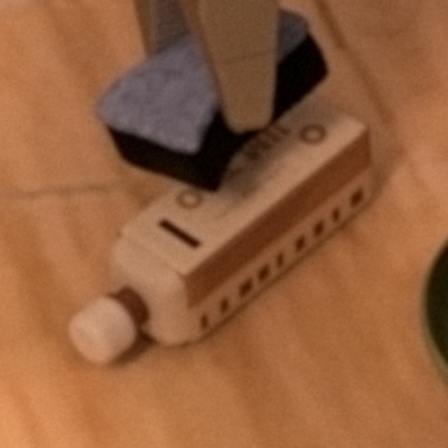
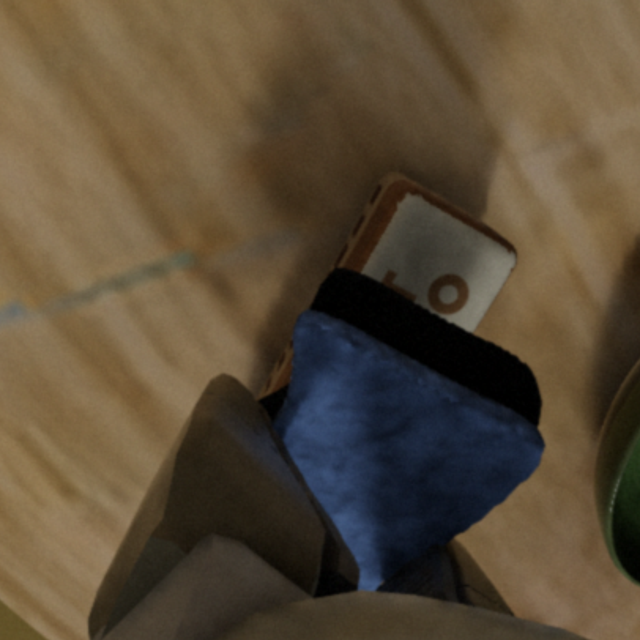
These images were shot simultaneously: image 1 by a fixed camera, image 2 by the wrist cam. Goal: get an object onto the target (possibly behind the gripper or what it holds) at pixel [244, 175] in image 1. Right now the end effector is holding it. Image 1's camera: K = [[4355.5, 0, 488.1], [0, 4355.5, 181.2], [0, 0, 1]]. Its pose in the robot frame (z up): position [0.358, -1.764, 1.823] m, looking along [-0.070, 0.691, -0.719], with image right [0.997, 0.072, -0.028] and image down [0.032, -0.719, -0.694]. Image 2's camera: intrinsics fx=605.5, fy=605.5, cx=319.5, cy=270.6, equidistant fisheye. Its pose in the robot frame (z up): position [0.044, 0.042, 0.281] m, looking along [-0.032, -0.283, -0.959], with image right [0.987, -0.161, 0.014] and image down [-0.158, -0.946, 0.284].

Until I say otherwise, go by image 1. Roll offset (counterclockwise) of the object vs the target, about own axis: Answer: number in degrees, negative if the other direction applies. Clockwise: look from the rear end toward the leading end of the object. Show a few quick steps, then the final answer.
Across its leading end, its midline runs from (163, 181) to (287, 52)
Matched to the target, that would run from (162, 181) to (288, 52)
So it's rolled about 1° counterclockwise
Answer: 1
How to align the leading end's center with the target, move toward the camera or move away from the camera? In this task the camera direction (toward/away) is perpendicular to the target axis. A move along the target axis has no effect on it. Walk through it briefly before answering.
Image 1: leading end at (226, 116), target at (244, 175)
Image 2: leading end at (353, 428), target at (369, 386)
Let g be the gap along the axis, d the offset away from image 1's camera, and s the offset to the right in image 1
s ≈ -6.8 mm
In image 1 it looks 33.6 mm out along the axis: 0.7 g + 0.72 d = 33.6
In image 2 it looks 13.2 mm out along the axis: 0.47 g - 0.87 d - 0.13 s = 13.2
Solving: g = 40.2 mm, d = 7.6 mm
Answer: toward
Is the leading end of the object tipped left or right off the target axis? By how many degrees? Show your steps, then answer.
Leading end at (226, 116)
30 mm back along its center line: (207, 79)
If it were straight, that would be at (222, 78)
The difference has a component of 15.2 px left
At about 1.81 px/mm, that's 15.2 / 1.81 = 8.4 mm
Its rear end leans asin(8.4 / 30) = 16° that way, so its leading end points right
Answer: right, 16°
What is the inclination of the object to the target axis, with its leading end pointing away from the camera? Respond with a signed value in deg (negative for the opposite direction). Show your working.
Leading end at (226, 116)
30 mm back along its center line: (207, 79)
If it were straight, that would be at (222, 78)
The difference has a component of 1.7 px away from the camera
At about 1.26 px/mm, that's 1.7 / 1.26 = 1.3 mm
Its rear end leans asin(1.3 / 30) = 2° that way, so its leading end points toward the camera
Answer: -2
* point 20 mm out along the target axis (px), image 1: (241, 150)
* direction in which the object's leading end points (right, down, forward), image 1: [0.31, 0.67, 0.68]
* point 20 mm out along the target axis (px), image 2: (373, 410)
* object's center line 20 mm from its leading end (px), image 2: (339, 462)
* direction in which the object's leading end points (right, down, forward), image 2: [0.26, -0.33, 0.91]
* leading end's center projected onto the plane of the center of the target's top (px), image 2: (347, 376)
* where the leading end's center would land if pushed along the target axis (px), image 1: (231, 167)
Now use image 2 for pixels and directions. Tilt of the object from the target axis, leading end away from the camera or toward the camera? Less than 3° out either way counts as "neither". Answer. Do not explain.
neither
